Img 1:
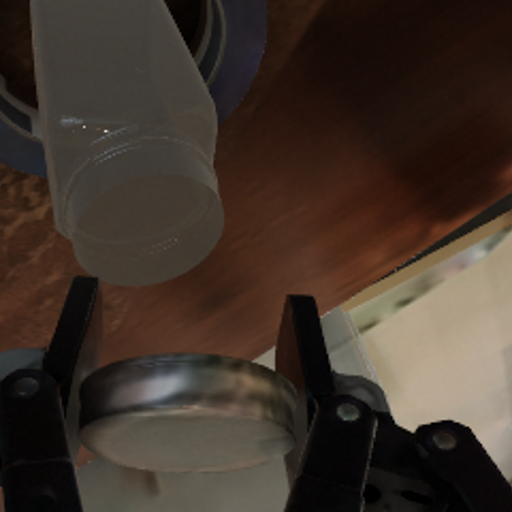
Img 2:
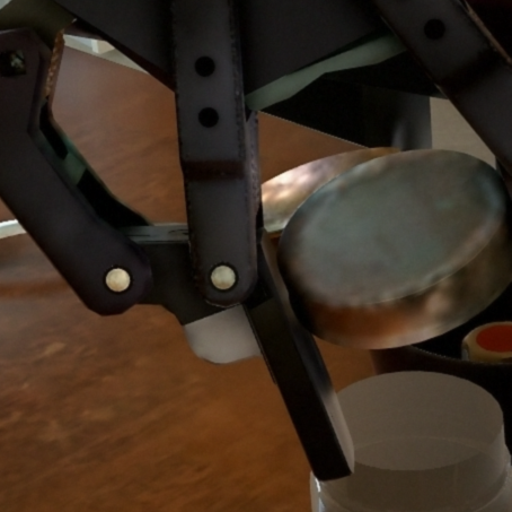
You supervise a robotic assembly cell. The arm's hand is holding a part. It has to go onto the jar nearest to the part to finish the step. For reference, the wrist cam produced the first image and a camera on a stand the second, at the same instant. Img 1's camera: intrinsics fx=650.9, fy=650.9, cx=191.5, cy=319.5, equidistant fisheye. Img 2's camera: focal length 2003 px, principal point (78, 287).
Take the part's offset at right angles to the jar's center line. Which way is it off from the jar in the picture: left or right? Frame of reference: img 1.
Left
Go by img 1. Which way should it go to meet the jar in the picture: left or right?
Right
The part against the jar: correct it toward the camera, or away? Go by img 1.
toward the camera
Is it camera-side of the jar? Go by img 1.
No.
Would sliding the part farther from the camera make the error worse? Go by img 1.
Yes
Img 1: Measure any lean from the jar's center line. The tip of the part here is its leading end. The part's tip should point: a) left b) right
a
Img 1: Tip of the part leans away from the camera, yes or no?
No
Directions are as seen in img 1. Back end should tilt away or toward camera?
toward
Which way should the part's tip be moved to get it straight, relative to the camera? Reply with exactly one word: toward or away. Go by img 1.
away
